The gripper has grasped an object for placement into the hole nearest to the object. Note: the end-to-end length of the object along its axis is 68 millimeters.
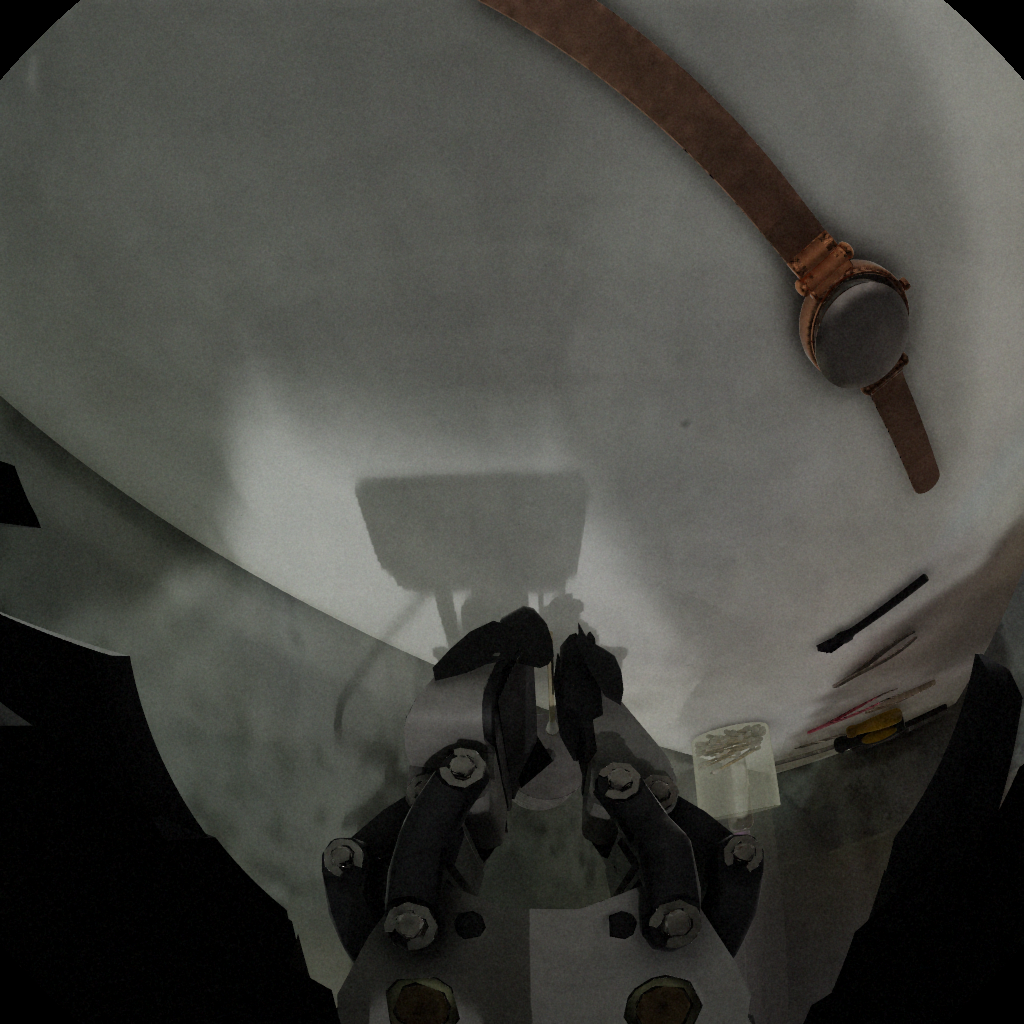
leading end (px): (552, 734)
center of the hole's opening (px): (547, 755)
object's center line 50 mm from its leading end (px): (550, 668)
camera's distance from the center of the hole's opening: 20.7 cm
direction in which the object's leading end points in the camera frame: [0.08, 0.79, 0.61]
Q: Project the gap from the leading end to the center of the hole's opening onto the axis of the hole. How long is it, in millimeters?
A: Can't tell exactly from nearly end-on: roughly 12 to 34 mm. A look from the side would settle it.
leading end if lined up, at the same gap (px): (552, 745)
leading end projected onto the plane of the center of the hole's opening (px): (548, 744)
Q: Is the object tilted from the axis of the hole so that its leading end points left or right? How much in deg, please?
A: right, 6°
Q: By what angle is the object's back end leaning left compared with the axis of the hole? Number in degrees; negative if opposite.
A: 6
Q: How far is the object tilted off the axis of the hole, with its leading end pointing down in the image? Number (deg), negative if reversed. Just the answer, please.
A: 10
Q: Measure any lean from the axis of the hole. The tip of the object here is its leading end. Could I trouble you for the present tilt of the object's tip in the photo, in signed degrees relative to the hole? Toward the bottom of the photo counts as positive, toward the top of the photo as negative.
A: +10°
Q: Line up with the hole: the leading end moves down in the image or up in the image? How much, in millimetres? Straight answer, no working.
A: down, 4.9 mm
